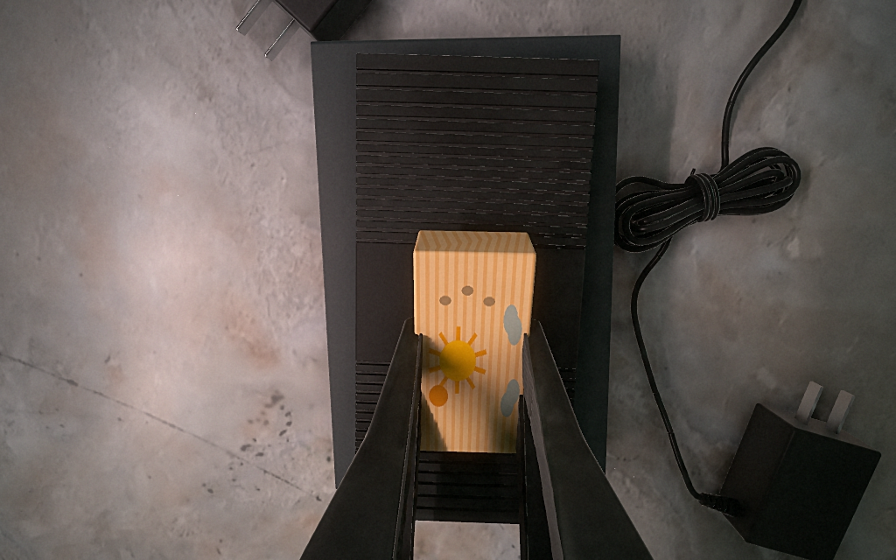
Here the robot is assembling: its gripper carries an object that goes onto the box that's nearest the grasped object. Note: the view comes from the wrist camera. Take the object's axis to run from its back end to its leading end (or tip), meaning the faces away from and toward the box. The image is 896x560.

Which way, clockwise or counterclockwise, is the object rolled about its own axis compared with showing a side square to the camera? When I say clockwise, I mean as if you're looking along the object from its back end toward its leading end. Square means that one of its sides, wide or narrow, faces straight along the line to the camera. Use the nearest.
clockwise
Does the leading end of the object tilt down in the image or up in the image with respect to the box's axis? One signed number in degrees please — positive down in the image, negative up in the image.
-14
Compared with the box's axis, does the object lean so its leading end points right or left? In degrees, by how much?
0 degrees
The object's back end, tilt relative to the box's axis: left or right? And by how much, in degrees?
0 degrees
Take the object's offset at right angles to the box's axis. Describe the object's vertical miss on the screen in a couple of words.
Too far down
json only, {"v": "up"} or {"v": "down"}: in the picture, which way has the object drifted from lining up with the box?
{"v": "down"}
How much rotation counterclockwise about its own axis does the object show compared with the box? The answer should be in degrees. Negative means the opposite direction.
1
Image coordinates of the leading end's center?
(470, 329)
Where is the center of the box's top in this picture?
(468, 306)
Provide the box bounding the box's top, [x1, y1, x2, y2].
[353, 51, 601, 527]
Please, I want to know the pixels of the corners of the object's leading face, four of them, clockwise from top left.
(418, 229), (528, 231), (514, 415), (420, 413)
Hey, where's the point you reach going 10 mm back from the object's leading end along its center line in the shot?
(470, 347)
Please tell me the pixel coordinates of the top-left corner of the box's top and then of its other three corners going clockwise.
(354, 51), (601, 58), (566, 527), (353, 519)
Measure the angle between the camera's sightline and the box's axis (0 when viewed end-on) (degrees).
12
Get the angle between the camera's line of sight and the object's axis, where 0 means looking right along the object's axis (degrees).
28
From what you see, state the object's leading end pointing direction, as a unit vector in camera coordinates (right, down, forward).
[0.03, -0.39, 0.92]
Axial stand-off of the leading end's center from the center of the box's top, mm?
Can't tell exactly when looking along the axis: roughly 1 to 17 mm. A look from the side would help.
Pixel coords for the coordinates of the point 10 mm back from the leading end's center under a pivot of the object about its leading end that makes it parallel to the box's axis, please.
(471, 339)
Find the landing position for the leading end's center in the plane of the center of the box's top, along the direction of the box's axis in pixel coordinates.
(469, 322)
